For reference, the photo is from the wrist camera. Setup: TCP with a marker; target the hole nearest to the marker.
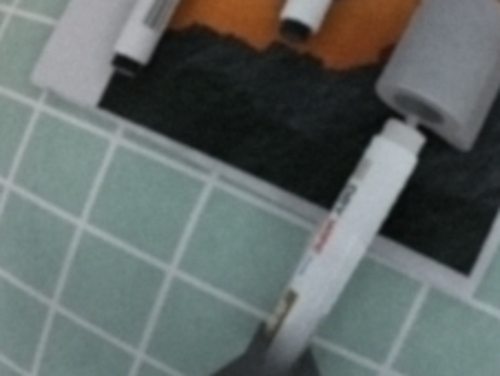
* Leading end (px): (415, 114)
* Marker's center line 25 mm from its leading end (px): (378, 179)
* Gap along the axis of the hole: 2.0 mm
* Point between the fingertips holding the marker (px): (279, 346)
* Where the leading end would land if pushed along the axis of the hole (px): (418, 109)
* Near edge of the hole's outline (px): (422, 101)
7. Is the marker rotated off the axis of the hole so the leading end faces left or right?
Right
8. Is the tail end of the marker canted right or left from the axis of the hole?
Left
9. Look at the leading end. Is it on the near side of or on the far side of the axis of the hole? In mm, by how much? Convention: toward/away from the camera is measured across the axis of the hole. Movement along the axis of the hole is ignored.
Hard to tell from this view: probably between 3.0 mm to the near side and 8.0 mm to the far side. I'd look again from closer, or from another side.
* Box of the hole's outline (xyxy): [392, 93, 444, 124]
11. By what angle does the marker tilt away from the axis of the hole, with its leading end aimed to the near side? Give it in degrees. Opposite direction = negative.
2
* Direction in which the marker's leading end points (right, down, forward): [0.50, -0.86, -0.09]
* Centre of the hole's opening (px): (418, 109)
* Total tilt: 3°
